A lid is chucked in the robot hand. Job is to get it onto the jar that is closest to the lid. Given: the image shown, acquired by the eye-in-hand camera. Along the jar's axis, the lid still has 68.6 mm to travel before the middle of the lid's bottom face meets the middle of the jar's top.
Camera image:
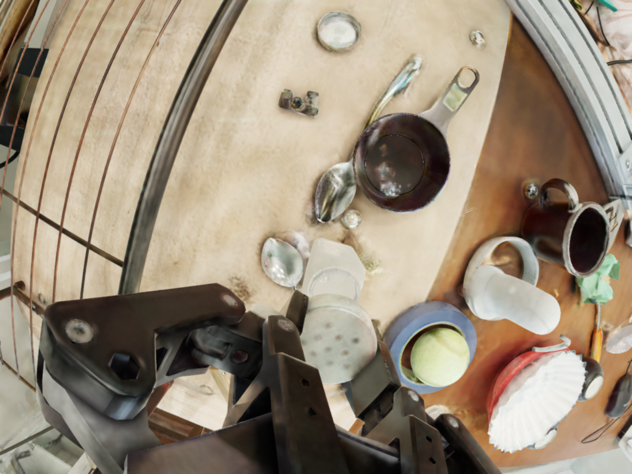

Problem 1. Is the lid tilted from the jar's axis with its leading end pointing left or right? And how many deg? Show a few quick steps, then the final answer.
Leading end at [329, 331]
10 mm back along its center line: [329, 342]
If it were straight, that would be at [330, 341]
The difference has a component of 0.6 px left
At about 2.26 px/mm, that's 0.6 / 2.26 = 0.3 mm
Its back end leans asin(0.3 / 10) = 2° that way, so its leading end points right
So: right, 2°
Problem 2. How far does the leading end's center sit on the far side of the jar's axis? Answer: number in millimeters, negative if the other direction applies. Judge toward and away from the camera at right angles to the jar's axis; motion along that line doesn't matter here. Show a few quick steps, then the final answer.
Leading end at [329, 331], jar at [334, 295]
Gap along the axis ≈ 68.6 mm
Pushed straight on, it lands at [326, 286]
Its miss has a component of 9.7 px towards the camera
Scale that way ≈ 1.38 px/mm
Offset = 9.7 / 1.38 = 7.0 mm
So: -7.0
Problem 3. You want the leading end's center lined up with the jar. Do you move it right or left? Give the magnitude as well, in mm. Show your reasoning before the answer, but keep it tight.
Leading end at [329, 331], jar at [334, 295]
Gap along the axis ≈ 68.6 mm
Pushed straight on, it lands at [326, 286]
Its miss has a component of 7.5 px left
Scale that way ≈ 1.46 px/mm
Offset = 7.5 / 1.46 = 5.1 mm
So: right, 5.1 mm
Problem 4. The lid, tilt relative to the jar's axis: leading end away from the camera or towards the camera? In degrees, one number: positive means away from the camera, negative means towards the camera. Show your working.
Leading end at [329, 331]
10 mm back along its center line: [329, 342]
If it were straight, that would be at [330, 341]
The difference has a component of 0.2 px away from the camera
At about 1.95 px/mm, that's 0.2 / 1.95 = 0.1 mm
Its back end leans asin(0.1 / 10) = 1° that way, so its leading end points towards the camera
So: -1
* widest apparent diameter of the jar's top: 51 px
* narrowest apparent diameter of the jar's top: 47 px
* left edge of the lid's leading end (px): [286, 335]
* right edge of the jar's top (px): [360, 292]
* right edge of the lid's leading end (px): [372, 327]
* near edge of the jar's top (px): [332, 270]
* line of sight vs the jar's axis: 20°
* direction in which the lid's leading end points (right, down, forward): [0.03, -0.17, 0.98]
